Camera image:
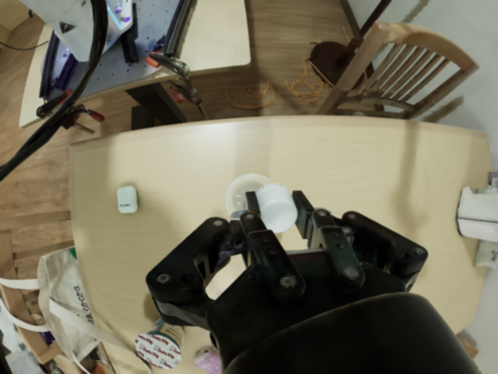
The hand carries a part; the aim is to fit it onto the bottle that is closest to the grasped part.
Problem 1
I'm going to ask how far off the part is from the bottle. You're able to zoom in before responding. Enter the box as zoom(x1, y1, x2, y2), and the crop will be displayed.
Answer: zoom(220, 160, 320, 260)
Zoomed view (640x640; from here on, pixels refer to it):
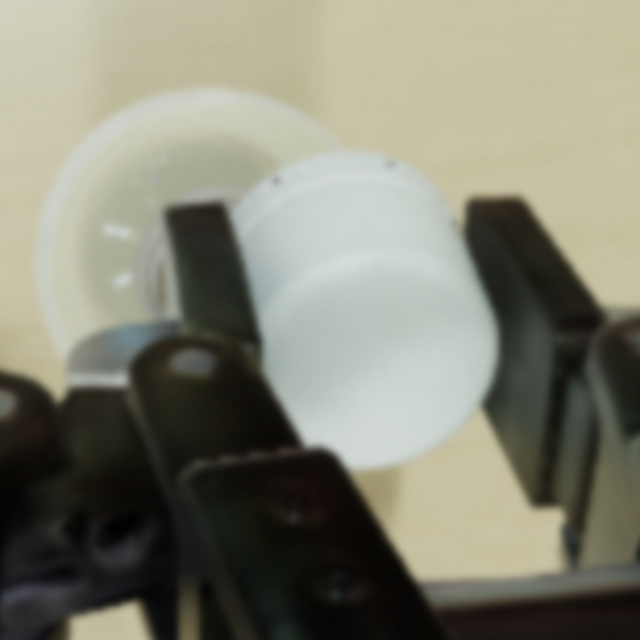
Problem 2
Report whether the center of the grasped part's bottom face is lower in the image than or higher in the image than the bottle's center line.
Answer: higher
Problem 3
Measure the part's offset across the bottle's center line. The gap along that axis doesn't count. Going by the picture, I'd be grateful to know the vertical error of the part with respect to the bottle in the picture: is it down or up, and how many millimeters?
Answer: Up, 4 mm
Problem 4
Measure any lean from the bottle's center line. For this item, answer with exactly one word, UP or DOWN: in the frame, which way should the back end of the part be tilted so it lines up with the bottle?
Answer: UP
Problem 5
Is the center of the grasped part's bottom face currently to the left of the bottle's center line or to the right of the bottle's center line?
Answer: right
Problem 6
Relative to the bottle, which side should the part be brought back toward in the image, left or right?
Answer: Left
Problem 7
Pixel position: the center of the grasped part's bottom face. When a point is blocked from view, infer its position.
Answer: (335, 262)
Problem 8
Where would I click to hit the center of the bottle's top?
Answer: (232, 283)
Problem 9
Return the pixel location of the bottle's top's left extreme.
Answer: (144, 283)
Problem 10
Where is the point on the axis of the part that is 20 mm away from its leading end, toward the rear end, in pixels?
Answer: (364, 348)
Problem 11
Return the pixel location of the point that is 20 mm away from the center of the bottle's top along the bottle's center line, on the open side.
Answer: (241, 292)
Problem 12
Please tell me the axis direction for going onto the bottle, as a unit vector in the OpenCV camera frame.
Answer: [-0.03, 0.02, 1.00]
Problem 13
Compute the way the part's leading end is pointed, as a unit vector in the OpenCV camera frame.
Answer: [-0.07, -0.43, 0.90]
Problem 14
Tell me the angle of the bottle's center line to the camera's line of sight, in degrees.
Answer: 5°
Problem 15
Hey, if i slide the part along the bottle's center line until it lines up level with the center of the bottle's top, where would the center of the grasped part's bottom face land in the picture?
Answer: (311, 255)
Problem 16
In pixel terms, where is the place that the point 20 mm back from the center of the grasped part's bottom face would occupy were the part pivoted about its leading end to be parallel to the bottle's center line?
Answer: (359, 270)
